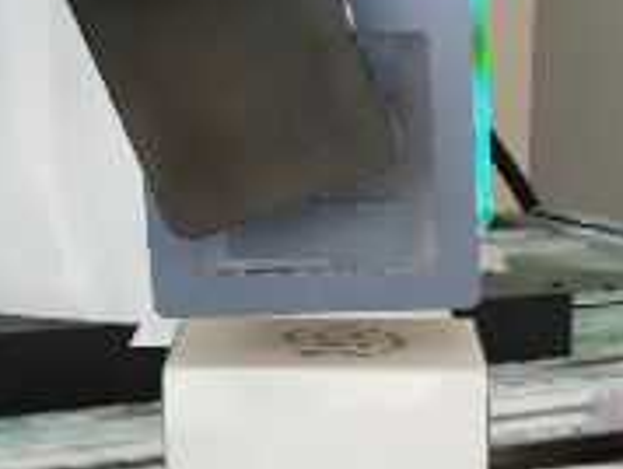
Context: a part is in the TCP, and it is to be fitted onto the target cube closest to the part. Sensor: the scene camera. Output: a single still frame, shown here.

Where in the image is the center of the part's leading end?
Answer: [324, 278]

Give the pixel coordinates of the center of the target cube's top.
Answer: [329, 339]

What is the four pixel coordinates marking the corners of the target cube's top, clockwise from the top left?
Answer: [181, 310], [475, 317], [491, 371], [158, 365]

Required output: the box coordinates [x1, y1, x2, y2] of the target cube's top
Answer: [158, 310, 491, 371]

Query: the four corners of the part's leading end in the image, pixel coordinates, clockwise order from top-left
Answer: [181, 250], [470, 242], [481, 309], [153, 319]

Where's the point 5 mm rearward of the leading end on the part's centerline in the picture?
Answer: [321, 229]

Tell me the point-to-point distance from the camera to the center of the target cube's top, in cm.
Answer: 23.2 cm

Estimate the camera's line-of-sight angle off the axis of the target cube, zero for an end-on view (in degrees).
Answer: 80

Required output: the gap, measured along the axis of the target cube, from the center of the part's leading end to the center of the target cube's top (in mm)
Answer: 5.6

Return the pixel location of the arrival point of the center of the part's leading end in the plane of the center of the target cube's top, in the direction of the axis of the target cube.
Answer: [323, 333]

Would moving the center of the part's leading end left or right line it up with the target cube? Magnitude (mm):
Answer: 0.6 mm right

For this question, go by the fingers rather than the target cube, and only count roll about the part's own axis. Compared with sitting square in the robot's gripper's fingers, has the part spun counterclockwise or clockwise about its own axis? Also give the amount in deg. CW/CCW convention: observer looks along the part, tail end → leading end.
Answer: 2° counterclockwise

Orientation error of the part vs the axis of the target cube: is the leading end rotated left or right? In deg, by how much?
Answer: 3° right

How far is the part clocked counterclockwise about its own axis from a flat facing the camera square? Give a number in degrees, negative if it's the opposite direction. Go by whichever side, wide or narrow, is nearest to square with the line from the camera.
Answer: -2

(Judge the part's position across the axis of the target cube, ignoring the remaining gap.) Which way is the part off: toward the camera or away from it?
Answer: Away from the camera, 3.2 mm.

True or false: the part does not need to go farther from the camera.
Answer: True

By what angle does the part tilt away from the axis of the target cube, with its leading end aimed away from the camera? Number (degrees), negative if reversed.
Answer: 4

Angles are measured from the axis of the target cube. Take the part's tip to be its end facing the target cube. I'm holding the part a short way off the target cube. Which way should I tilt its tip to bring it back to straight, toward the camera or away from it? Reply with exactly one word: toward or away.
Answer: toward

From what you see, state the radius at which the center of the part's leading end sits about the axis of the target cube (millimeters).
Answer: 3.3
